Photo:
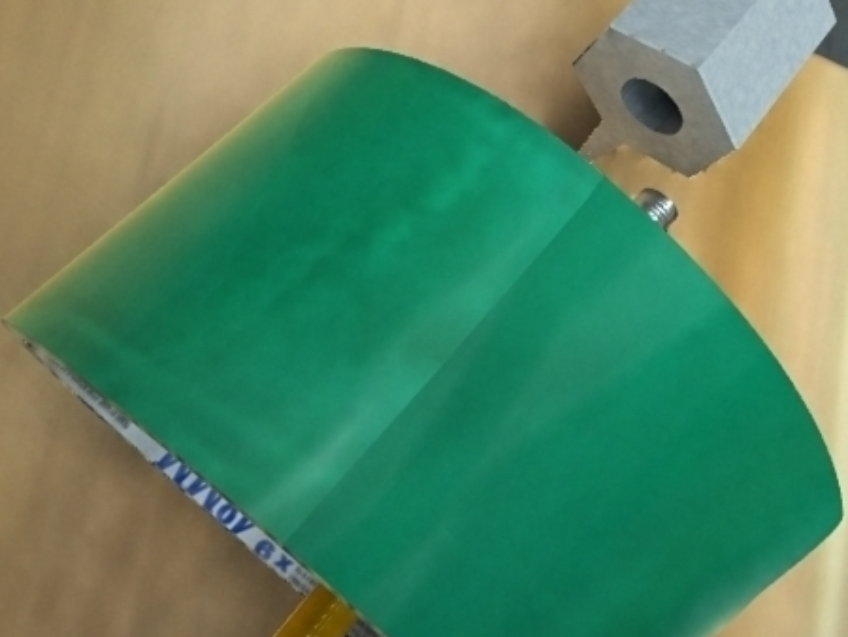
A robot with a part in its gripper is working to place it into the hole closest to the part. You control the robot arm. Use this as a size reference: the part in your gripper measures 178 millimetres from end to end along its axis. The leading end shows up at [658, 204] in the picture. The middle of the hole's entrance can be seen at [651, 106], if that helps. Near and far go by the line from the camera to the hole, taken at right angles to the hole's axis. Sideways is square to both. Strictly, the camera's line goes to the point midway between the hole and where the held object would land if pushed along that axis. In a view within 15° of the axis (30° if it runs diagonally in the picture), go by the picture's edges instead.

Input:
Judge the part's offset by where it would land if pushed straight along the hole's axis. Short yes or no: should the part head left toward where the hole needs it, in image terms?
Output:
Yes

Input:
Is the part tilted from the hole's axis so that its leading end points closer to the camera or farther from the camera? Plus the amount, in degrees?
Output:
farther, 1 degree

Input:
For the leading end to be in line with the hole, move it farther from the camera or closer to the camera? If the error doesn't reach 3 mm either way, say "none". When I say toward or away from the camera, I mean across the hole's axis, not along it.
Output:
closer
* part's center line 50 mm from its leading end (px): [473, 434]
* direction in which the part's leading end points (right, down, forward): [0.56, -0.65, 0.51]
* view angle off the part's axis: 60 degrees
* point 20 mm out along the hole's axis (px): [581, 187]
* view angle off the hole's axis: 57 degrees
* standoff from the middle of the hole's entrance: 7.7 mm
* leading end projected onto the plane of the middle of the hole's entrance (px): [682, 175]
